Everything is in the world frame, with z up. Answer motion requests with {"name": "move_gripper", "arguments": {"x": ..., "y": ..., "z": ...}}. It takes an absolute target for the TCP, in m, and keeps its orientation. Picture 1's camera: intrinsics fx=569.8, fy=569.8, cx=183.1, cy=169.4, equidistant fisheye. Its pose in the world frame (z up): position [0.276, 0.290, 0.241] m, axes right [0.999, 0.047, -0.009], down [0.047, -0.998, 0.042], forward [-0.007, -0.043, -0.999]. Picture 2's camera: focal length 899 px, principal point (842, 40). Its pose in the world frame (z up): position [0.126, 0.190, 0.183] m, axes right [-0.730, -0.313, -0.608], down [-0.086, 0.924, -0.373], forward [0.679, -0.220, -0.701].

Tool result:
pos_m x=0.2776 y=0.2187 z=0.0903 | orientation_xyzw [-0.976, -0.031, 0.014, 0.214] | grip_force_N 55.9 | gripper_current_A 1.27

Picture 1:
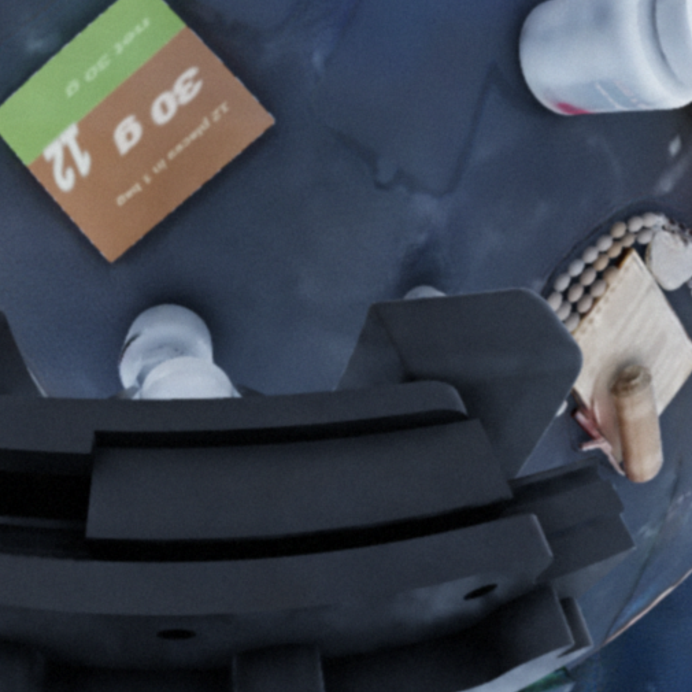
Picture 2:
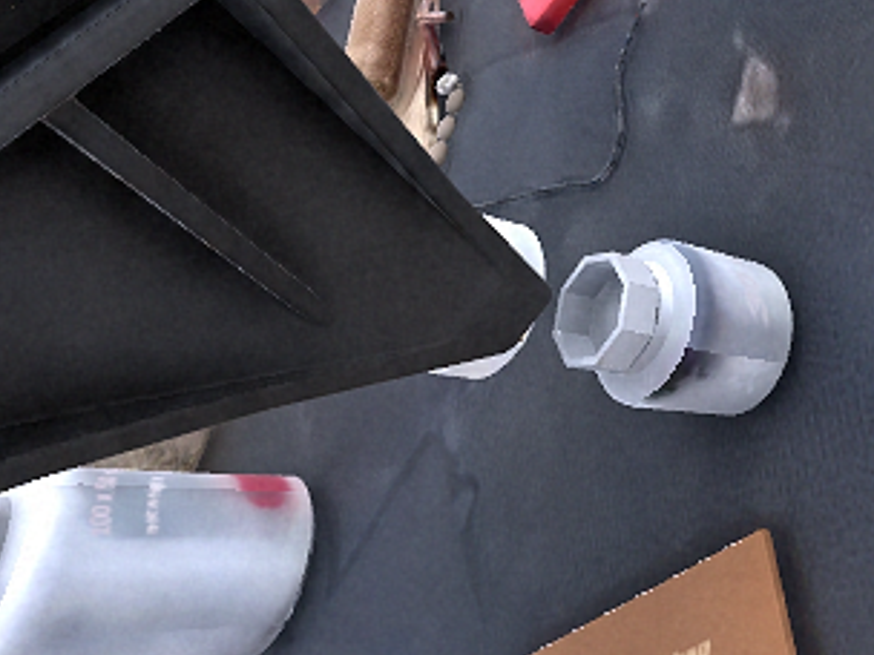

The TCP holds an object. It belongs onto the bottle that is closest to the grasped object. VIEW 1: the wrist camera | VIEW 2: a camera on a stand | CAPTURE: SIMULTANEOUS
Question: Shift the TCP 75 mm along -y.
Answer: {"name": "move_gripper", "arguments": {"x": 0.2776, "y": 0.1437, "z": 0.0903}}
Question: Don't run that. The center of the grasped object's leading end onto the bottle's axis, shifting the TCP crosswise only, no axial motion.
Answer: {"name": "move_gripper", "arguments": {"x": 0.2703, "y": 0.2158, "z": 0.0903}}
